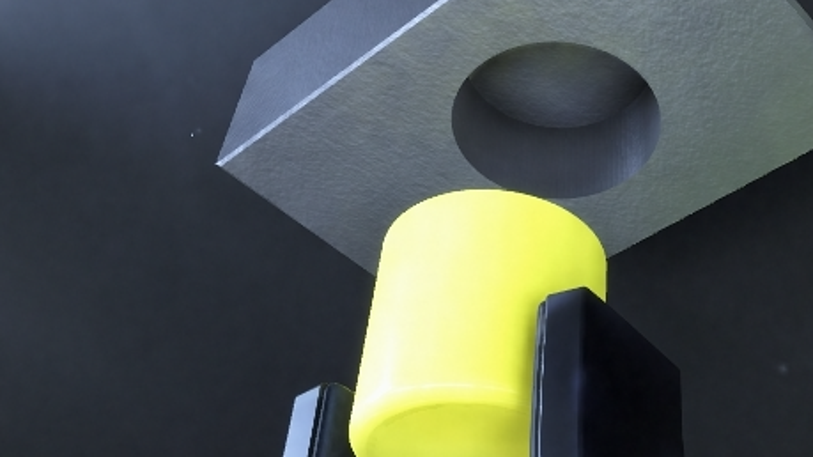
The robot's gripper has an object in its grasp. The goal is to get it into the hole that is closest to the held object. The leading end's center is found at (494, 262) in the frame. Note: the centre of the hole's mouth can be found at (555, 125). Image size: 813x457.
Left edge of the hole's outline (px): (451, 118)
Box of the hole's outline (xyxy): [451, 41, 660, 198]
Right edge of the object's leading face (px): (606, 270)
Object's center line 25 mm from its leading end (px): (477, 426)
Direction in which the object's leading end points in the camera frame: [0.05, -0.72, 0.69]
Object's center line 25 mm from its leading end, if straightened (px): (480, 419)
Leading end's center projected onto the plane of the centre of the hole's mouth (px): (506, 133)
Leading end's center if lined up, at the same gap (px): (550, 254)
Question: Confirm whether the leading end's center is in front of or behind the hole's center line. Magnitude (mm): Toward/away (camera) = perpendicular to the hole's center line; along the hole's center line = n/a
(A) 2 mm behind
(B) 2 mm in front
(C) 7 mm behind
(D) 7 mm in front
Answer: A
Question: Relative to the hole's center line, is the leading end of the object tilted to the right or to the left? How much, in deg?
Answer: Right, 1°
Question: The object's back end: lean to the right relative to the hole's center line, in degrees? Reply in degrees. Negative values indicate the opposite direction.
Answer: -1
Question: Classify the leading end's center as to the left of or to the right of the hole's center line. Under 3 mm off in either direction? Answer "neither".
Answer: Left
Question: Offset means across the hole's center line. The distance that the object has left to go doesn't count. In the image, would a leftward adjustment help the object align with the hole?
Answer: No
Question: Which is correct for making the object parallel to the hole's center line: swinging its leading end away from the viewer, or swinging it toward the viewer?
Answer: Away
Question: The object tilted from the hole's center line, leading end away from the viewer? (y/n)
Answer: No
